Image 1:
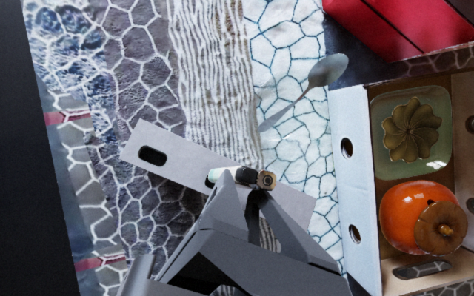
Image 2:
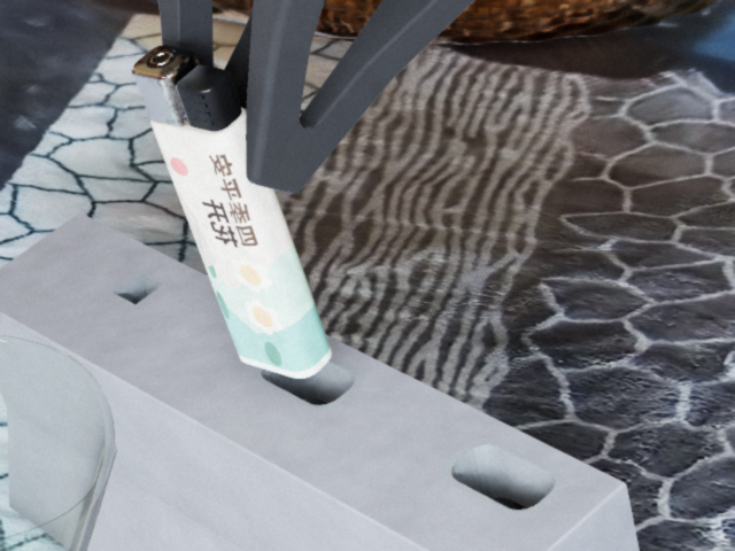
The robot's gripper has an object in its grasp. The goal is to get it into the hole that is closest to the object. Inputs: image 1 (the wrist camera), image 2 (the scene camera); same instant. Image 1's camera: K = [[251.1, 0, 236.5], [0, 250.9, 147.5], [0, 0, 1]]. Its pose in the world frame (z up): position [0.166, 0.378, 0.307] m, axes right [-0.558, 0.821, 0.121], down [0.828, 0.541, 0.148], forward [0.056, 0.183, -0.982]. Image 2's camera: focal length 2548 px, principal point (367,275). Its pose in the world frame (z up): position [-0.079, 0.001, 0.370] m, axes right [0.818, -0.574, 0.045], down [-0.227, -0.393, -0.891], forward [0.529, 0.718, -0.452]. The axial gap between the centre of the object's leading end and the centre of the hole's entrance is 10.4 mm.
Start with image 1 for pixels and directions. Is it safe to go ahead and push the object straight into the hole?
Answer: Not yet. Tilt the object's rear end 4° to the left, pivoting on its leading end. Twist it 7° clockwise, as seen from its rear end. Shift the object 5.6 mm toward the bottom of the picture. Then push it straight in.
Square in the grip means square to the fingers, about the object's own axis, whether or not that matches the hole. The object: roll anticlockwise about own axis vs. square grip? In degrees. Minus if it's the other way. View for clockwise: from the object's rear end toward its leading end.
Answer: 7
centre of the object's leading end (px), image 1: (220,177)
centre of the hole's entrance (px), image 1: (217,183)
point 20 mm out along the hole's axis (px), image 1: (222,184)
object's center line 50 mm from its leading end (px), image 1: (241,177)
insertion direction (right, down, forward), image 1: [-0.28, 0.11, 0.95]
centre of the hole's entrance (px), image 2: (307,376)
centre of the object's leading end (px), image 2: (286,357)
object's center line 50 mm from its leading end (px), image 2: (221,180)
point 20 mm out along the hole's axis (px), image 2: (288,309)
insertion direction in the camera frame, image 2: [0.21, 0.78, 0.59]
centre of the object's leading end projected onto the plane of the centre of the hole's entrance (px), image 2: (296,391)
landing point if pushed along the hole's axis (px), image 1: (218,177)
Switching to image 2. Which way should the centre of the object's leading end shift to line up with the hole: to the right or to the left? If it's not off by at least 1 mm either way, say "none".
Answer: right
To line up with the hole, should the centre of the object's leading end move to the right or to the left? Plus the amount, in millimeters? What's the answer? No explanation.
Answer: right, 3.4 mm
